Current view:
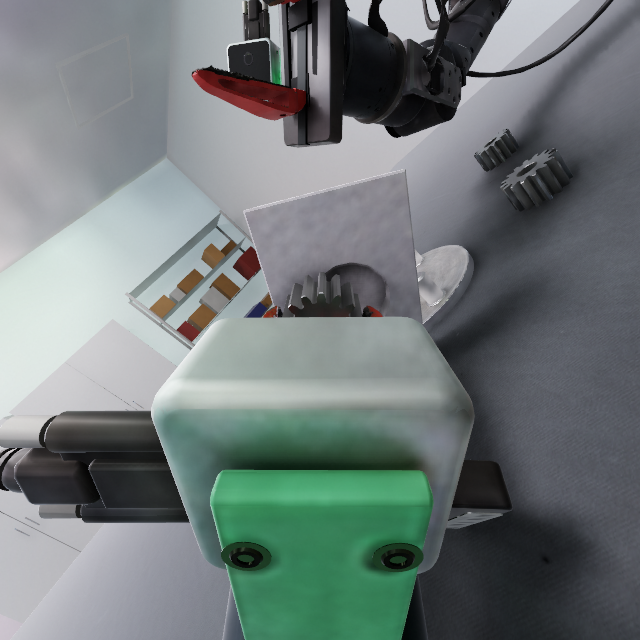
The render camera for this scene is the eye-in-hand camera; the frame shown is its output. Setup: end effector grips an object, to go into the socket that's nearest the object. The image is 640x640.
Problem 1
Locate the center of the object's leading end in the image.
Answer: [322, 305]
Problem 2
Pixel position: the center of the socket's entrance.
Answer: [351, 300]
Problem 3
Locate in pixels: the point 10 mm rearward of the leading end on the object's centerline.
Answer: [322, 314]
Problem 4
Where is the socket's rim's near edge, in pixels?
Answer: [350, 262]
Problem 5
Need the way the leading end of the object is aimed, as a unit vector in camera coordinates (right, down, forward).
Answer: [0.02, -0.53, 0.85]
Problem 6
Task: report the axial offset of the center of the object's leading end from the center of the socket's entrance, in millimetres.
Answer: 4.3 mm
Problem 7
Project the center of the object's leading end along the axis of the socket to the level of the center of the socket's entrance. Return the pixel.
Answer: [323, 303]
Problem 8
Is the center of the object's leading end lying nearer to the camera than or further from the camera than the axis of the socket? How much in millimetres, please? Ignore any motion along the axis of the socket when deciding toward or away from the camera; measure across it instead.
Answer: Further, 1.0 mm
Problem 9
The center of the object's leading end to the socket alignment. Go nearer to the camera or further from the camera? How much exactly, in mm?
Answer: Nearer, 1.0 mm
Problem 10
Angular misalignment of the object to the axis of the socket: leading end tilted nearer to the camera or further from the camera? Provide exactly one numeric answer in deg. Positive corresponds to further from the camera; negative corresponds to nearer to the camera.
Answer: -8
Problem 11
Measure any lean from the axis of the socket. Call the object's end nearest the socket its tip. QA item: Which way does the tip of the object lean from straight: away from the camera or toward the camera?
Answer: The tip leans 8° toward the camera.
